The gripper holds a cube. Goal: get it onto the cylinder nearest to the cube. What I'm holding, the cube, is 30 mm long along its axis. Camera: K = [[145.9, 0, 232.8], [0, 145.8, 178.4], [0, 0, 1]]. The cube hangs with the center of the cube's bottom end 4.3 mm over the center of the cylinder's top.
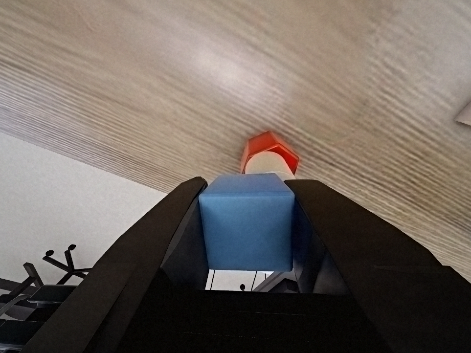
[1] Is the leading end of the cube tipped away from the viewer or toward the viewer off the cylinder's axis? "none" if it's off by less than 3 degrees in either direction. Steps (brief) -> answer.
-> If it were straight, the cube would be seen about 38° from end-on
It's seen about 22° from end-on
Its tail end leans 38 - 22 = 16° toward the viewer, so its leading end points away from the viewer
Answer: away

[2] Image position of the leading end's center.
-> (247, 200)

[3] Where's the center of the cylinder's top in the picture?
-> (272, 195)

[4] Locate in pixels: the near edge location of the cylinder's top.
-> (270, 171)

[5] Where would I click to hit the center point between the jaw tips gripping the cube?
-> (246, 198)

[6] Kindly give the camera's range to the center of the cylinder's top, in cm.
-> 8.1 cm

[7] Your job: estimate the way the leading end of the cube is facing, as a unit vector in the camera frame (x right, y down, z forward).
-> [0.10, -0.23, 0.97]

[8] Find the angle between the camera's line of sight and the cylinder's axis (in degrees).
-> 38 degrees

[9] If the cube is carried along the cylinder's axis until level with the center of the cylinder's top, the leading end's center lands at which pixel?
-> (247, 195)

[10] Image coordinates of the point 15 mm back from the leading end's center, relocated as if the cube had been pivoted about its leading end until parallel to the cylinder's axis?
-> (248, 222)
